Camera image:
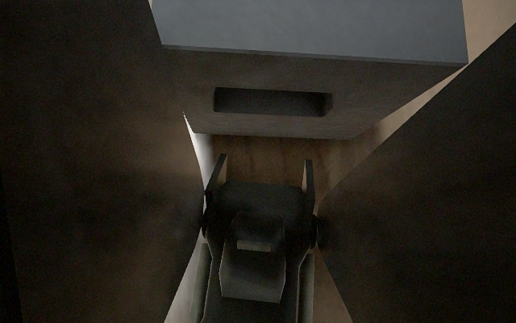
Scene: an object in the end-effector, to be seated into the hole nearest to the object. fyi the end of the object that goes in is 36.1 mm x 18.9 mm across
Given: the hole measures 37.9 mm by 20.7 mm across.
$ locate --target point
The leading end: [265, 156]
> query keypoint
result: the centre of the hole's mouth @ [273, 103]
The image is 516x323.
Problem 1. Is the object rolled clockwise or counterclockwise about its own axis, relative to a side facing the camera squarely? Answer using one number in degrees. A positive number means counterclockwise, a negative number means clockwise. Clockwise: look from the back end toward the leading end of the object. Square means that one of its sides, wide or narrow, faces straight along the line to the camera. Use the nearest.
5

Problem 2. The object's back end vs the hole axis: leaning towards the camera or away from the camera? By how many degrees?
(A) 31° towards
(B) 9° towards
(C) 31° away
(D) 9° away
B

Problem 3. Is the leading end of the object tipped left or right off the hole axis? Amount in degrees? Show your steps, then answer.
Leading end at [265, 156]
30 mm back along its center line: [256, 248]
If it were straight, that would be at [264, 248]
The difference has a component of 7.2 px left
At about 3.21 px/mm, that's 7.2 / 3.21 = 2.2 mm
Its back end leans asin(2.2 / 30) = 4° that way, so its leading end points right
Answer: 4° right

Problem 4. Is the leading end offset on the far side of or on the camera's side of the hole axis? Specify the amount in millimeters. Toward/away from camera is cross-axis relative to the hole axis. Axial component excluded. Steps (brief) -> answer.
Leading end at [265, 156], hole at [273, 103]
Gap along the axis ≈ 14.1 mm
Pushed straight in, it lands at [266, 115]
Its miss has a component of 12.0 px away from the camera
Scale that way ≈ 1.06 px/mm
Offset = 12.0 / 1.06 = 11.3 mm
Answer: 11.3 mm to the far side

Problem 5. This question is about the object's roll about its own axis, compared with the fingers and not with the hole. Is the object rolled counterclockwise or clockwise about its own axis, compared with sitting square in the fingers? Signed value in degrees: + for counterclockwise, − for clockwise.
9

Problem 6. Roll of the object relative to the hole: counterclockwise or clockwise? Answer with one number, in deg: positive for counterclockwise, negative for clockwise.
9

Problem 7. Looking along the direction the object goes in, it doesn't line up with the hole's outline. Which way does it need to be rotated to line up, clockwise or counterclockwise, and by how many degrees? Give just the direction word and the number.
clockwise 9
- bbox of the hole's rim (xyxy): [211, 87, 337, 117]
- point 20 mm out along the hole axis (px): [272, 168]
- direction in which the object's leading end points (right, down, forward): [0.10, -0.94, 0.33]
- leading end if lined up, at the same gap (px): [272, 148]
